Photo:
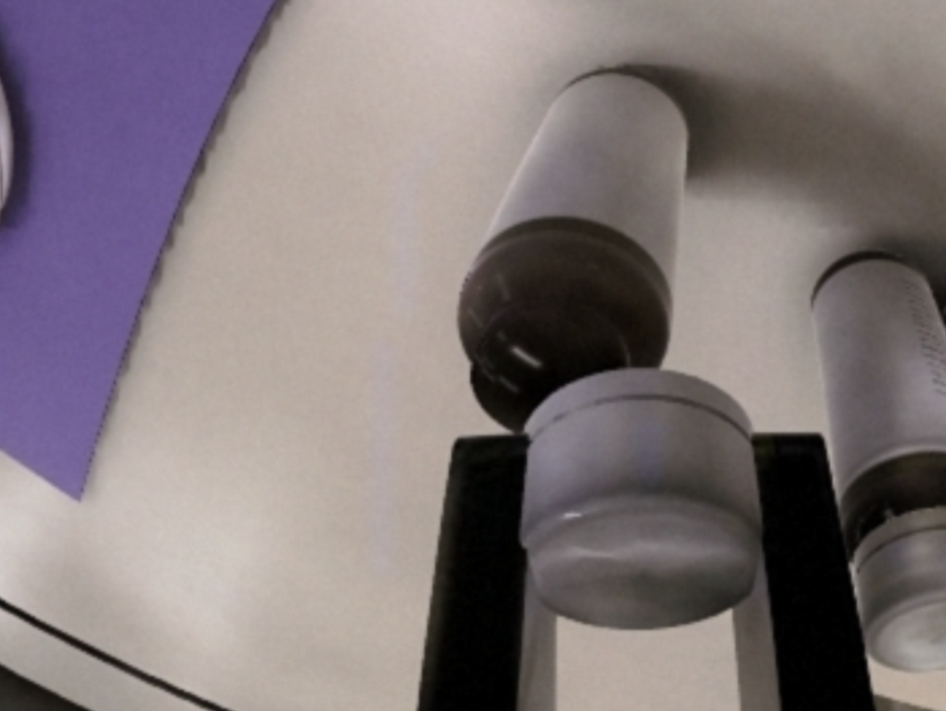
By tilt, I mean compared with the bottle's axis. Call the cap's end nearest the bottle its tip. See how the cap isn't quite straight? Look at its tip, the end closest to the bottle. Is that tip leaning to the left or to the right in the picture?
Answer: Left
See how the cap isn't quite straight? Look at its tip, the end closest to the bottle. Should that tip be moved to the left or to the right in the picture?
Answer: Right
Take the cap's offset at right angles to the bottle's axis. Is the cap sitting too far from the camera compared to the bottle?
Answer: No
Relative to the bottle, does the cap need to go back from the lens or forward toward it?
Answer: Back from the lens, 3 mm.
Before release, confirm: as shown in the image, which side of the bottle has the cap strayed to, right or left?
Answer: Right
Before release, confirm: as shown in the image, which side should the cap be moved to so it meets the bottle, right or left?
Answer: Left
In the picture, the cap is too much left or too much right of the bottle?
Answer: Too much right
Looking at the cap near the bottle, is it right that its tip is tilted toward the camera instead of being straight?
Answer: Yes
